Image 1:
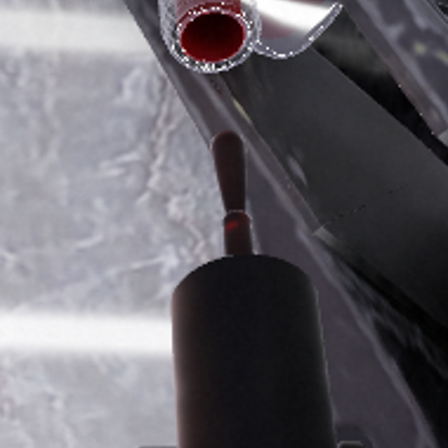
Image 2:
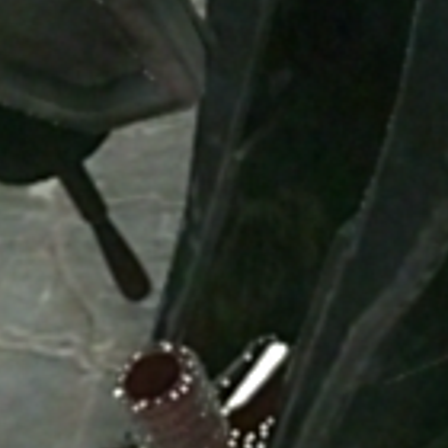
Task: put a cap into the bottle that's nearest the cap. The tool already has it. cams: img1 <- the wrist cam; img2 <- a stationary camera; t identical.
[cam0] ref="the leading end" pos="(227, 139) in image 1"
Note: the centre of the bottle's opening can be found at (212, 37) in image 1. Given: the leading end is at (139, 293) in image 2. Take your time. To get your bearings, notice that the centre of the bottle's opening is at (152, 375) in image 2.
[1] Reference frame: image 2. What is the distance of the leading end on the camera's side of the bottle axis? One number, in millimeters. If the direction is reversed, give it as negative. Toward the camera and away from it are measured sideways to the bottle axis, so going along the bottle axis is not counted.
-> 1.3
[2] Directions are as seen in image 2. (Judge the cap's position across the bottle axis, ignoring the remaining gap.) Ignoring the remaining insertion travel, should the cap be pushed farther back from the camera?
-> Yes.
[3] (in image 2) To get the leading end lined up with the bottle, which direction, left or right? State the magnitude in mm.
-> left, 3.2 mm
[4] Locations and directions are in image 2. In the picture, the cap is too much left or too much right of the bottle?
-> Too much right
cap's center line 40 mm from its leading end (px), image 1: (252, 421)
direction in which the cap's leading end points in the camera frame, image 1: [-0.08, -0.81, 0.58]
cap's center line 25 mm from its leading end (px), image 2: (46, 133)
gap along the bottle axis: 14.3 mm
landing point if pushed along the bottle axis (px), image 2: (179, 370)
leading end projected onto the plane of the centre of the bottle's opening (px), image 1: (218, 59)
